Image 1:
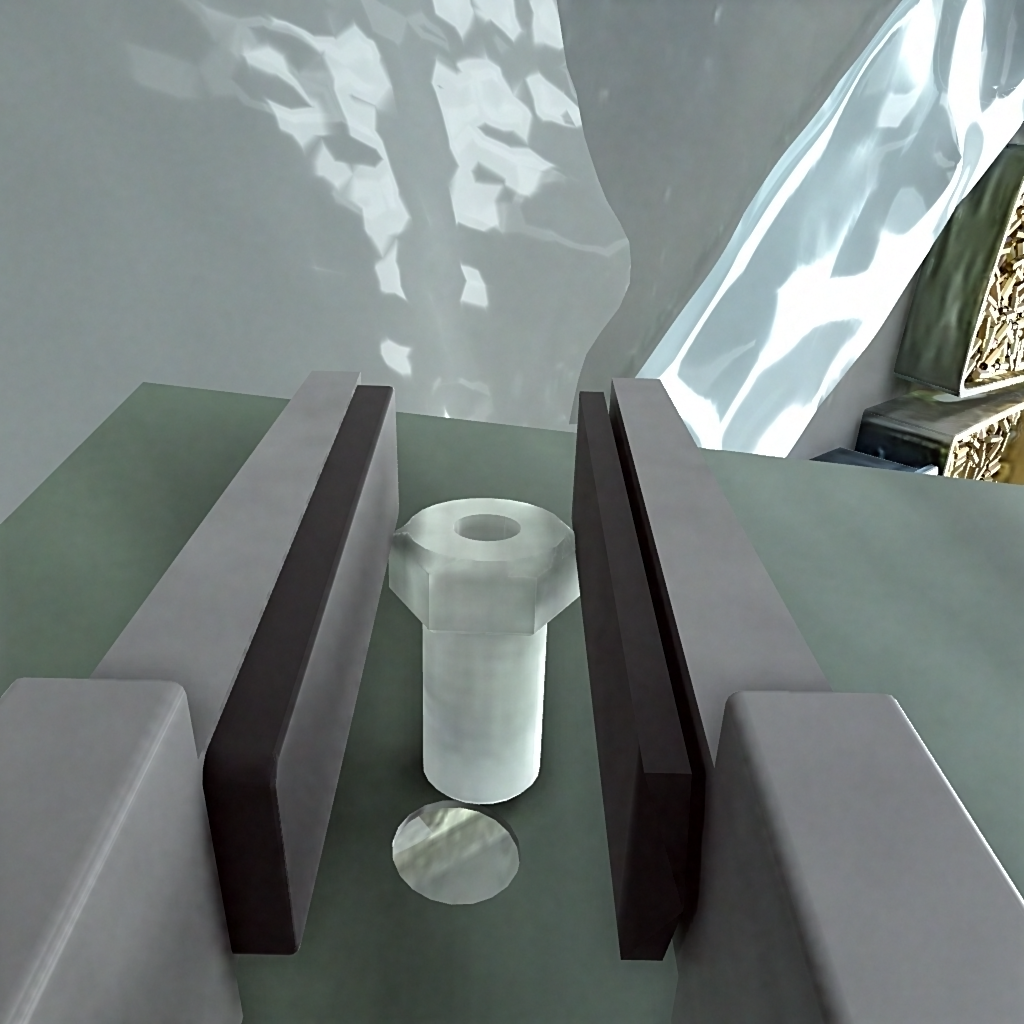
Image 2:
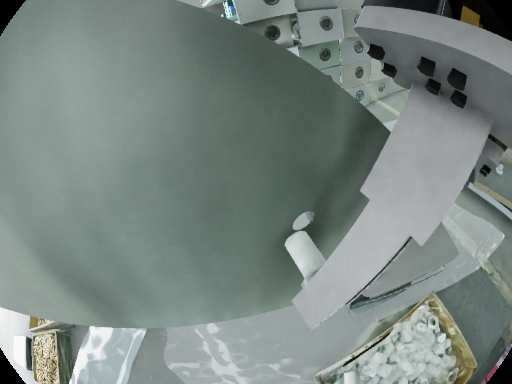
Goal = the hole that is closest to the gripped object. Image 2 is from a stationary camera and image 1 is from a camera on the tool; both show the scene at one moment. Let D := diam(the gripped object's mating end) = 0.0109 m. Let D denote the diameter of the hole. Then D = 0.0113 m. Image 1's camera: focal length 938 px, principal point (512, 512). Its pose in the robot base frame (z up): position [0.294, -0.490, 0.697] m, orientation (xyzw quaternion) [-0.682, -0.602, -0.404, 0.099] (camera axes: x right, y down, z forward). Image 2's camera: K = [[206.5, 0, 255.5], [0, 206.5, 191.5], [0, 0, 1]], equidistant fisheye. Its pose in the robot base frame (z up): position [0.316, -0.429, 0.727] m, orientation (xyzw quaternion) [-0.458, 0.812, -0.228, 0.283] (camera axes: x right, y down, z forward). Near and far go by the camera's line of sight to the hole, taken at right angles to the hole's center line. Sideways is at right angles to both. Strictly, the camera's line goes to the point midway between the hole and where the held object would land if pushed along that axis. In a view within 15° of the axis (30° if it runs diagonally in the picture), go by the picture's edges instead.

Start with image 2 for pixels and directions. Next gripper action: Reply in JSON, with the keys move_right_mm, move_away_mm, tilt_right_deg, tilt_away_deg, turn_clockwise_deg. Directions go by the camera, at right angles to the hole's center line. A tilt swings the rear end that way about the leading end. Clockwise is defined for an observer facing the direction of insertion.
{"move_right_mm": 7.5, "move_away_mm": -3.0, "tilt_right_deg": 3, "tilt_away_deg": -8, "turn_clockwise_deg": 0}
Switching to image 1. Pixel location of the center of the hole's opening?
(456, 849)
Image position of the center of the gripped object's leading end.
(481, 769)
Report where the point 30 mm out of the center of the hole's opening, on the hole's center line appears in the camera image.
(492, 566)
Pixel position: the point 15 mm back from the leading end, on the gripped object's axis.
(484, 630)
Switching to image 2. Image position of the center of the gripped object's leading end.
(294, 238)
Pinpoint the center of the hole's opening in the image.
(303, 221)
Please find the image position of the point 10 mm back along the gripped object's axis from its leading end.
(306, 256)
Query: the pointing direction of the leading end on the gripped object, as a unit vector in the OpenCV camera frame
[-0.41, -0.66, 0.63]
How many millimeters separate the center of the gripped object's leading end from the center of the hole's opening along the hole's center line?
2.0 mm
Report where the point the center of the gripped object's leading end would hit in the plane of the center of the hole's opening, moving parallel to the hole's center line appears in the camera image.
(292, 235)
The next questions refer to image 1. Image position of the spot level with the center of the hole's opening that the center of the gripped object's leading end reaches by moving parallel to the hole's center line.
(479, 784)
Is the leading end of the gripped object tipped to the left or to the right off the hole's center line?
Right
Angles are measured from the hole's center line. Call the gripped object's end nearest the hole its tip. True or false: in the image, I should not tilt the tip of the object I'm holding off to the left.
False
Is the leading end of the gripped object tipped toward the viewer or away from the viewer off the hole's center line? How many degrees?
Toward, 7.1°
